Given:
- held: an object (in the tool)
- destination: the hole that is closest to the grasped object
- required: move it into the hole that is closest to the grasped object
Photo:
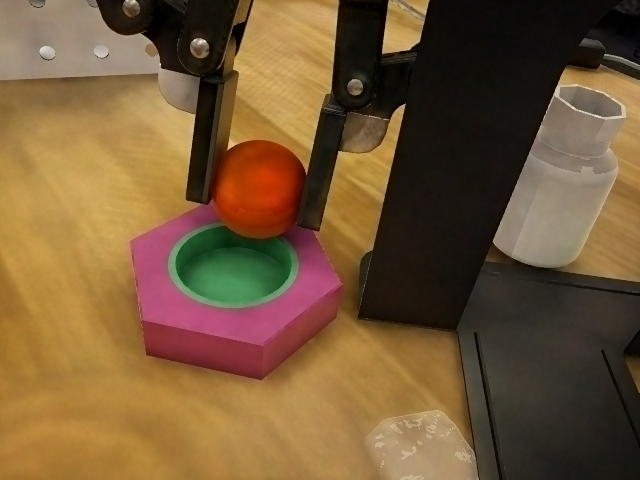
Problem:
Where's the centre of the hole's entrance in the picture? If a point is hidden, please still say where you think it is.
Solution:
(234, 260)

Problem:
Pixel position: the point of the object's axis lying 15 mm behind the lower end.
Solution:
(259, 173)

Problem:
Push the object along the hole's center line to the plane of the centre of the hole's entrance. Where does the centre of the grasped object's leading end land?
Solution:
(258, 224)

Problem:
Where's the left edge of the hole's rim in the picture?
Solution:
(175, 259)

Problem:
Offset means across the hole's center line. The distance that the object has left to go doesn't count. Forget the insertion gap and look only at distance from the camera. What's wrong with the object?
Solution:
Too far from the camera.

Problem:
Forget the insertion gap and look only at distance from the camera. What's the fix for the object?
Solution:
Move it toward the camera.

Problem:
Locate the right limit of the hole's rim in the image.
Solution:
(291, 262)

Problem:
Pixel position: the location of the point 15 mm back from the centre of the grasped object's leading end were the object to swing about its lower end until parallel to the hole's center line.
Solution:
(261, 157)

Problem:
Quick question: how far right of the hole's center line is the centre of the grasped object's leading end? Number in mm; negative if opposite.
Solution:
+7.2

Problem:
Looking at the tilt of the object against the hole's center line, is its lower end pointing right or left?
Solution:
Right

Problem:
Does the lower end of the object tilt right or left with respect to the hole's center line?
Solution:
Right

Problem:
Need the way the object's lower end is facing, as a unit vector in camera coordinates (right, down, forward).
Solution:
[-0.09, 0.41, 0.91]

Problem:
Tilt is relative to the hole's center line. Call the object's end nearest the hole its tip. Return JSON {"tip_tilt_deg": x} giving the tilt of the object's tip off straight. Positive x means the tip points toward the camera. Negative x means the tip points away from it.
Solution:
{"tip_tilt_deg": -26}

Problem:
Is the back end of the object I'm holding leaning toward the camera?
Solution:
Yes.

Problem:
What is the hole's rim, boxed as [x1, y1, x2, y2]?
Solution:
[175, 225, 291, 302]

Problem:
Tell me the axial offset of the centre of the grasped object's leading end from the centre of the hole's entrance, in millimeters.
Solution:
11.1 mm
